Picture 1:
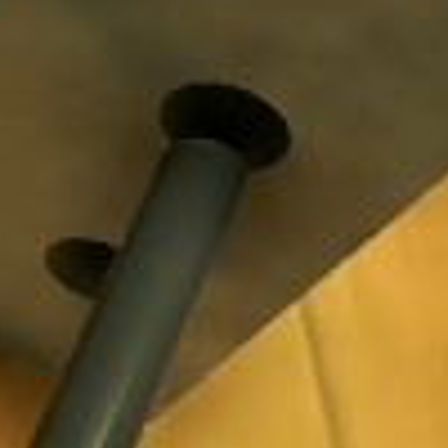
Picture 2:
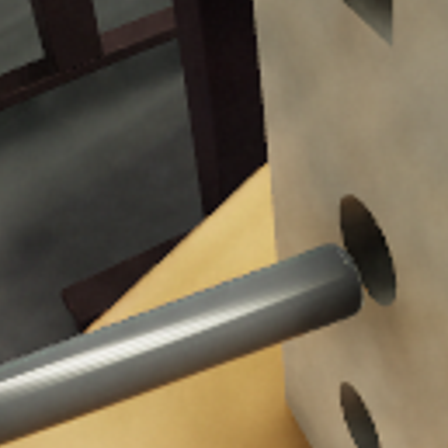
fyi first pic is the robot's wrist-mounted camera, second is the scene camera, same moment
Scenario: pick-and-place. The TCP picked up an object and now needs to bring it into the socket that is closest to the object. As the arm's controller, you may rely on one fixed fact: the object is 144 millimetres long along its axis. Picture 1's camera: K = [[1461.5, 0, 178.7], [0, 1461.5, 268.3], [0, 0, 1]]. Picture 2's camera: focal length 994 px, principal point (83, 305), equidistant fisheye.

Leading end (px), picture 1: (211, 157)
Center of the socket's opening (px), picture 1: (224, 128)
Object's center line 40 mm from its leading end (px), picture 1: (95, 424)
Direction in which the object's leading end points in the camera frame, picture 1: [0.34, -0.80, 0.49]
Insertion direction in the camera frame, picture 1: [0.26, -0.80, 0.54]
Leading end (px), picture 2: (352, 274)
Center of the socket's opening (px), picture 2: (366, 251)
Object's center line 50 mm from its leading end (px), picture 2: (26, 396)
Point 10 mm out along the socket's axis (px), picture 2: (304, 274)
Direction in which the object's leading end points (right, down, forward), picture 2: [0.94, -0.35, -0.03]
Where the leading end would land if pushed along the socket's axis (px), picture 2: (367, 269)
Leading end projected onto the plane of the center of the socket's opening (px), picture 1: (216, 142)
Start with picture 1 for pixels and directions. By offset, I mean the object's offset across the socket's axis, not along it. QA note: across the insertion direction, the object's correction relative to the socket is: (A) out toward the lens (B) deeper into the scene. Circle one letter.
A
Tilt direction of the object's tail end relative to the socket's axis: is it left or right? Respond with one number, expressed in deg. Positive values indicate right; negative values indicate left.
-5
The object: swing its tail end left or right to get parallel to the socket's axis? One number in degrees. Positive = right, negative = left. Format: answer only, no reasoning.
5
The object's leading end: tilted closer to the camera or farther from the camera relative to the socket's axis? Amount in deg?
Closer, 3°
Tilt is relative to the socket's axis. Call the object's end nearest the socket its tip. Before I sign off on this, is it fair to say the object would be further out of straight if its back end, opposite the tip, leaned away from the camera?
Yes
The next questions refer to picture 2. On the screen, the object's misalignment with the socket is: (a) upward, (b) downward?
(b) downward
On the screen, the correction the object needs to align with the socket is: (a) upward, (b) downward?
(a) upward
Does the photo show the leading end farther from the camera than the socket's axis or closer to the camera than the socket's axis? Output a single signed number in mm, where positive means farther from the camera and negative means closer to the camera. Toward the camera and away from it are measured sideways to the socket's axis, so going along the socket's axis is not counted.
2.3
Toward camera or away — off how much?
2.3 mm away from the camera.
